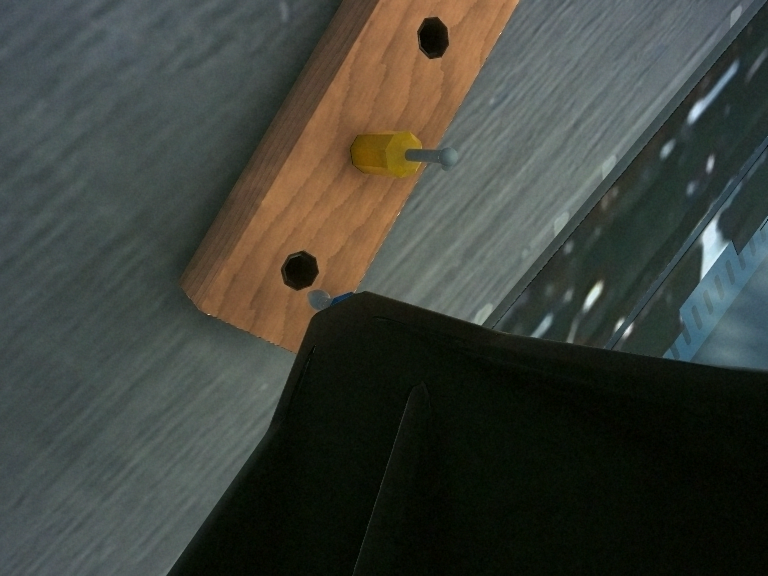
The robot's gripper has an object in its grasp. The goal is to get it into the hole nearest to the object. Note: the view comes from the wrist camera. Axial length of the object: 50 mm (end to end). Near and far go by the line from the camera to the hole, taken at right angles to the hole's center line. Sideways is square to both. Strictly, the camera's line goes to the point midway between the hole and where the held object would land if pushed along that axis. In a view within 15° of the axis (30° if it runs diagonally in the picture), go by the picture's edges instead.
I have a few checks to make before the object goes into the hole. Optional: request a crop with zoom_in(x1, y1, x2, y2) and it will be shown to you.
zoom_in(240, 240, 350, 350)
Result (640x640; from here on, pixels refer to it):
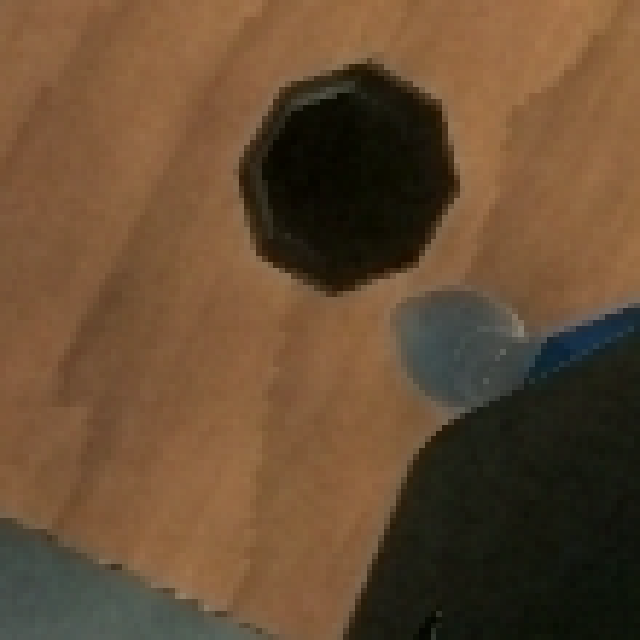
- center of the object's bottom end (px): (408, 317)
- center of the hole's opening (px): (349, 179)
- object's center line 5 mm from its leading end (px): (464, 350)
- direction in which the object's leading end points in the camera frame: [-0.53, -0.23, 0.82]
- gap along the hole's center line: 7.4 mm
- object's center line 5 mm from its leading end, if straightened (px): (462, 351)

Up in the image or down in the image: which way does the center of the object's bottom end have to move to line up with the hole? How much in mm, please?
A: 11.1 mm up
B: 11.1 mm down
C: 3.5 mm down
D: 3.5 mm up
D

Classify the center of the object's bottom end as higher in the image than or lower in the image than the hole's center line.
lower
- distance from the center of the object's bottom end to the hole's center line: 3.8 mm
